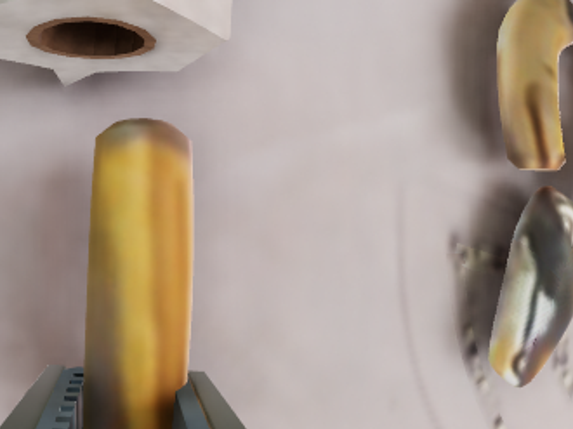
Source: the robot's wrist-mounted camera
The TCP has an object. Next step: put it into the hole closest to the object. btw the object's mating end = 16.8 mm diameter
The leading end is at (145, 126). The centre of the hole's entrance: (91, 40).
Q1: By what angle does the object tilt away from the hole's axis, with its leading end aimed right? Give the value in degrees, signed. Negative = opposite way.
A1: 0
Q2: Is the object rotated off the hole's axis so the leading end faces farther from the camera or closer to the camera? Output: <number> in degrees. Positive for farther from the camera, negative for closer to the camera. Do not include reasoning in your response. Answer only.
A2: +7
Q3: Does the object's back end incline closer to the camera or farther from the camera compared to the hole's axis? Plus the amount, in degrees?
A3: 7° closer
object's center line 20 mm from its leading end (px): (137, 240)
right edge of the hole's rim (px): (145, 43)
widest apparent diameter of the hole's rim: 107 px
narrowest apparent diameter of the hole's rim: 34 px
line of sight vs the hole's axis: 69°
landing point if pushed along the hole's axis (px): (152, 46)
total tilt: 7°
